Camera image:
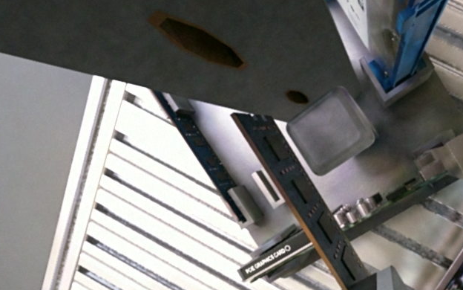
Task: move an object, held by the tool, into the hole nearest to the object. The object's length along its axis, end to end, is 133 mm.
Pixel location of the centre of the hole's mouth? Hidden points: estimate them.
(209, 48)
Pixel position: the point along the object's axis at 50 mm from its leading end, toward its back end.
(336, 247)
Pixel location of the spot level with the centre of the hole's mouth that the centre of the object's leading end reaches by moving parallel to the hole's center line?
(225, 71)
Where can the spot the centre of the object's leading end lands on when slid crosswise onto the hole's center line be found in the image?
(243, 100)
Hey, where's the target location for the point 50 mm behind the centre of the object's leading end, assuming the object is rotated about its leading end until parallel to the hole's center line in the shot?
(339, 249)
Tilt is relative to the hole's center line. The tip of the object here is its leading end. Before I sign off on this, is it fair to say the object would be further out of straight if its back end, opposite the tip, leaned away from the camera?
Yes
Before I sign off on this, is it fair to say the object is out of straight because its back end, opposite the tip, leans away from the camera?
Yes
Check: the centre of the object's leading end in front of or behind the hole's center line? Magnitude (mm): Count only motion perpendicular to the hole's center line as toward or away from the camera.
behind, 14.2 mm
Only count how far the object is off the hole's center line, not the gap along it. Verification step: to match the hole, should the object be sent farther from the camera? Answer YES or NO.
NO
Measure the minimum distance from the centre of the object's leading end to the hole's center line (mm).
14.2 mm
